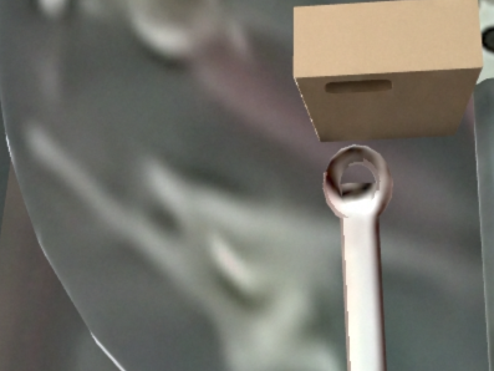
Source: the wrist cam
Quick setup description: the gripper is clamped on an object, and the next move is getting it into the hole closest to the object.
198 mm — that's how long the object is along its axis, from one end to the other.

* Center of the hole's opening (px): (358, 86)
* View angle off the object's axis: 74 deg
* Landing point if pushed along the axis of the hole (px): (353, 81)

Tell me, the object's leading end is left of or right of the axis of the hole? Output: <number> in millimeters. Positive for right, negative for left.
-1.8

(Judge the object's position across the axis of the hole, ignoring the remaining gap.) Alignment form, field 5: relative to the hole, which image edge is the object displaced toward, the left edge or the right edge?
Left edge

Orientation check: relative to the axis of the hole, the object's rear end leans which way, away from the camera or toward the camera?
Away

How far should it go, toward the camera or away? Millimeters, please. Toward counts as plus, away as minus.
-3.6 mm

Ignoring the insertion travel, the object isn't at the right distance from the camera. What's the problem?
It's too close to the camera.

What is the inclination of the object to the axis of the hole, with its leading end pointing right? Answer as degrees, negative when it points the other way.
-1

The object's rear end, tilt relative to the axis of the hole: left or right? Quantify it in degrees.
Right, 1 deg
